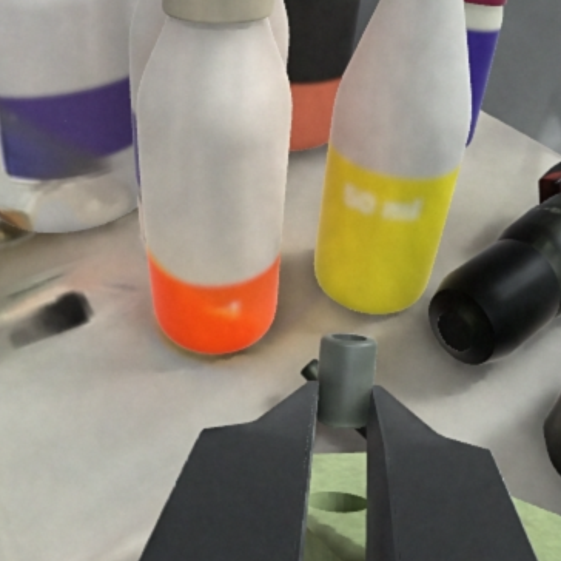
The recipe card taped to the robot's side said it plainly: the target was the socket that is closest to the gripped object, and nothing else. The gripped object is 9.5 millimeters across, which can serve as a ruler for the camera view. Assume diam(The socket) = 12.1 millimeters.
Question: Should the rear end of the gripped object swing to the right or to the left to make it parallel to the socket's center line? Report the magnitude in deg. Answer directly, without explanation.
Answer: left, 1°

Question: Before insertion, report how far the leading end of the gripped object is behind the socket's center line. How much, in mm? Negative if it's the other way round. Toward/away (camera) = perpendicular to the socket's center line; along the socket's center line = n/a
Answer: -5.0

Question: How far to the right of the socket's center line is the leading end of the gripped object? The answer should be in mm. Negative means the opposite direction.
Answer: -0.2

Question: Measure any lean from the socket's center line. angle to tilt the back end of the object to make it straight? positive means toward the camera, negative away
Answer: -9°

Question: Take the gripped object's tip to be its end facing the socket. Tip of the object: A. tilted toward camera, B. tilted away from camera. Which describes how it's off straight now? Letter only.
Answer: B

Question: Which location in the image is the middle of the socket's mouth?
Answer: (336, 501)

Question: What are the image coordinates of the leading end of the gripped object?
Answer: (341, 420)

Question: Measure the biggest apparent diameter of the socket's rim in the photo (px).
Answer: 67 px

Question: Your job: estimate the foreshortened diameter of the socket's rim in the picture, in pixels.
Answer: 21 px

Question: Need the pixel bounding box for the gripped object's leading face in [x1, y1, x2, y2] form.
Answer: [313, 411, 369, 430]

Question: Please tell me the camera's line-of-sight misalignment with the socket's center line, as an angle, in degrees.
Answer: 71°

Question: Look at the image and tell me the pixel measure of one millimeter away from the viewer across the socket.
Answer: 1.7

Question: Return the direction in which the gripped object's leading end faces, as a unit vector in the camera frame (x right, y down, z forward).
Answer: [-0.09, 1.00, -0.01]

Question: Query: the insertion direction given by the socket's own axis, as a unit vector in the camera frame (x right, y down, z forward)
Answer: [-0.08, 0.98, -0.16]

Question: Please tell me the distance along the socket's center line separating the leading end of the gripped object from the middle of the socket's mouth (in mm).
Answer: 16.5 mm

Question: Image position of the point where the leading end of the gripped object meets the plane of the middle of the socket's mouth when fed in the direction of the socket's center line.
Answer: (334, 510)
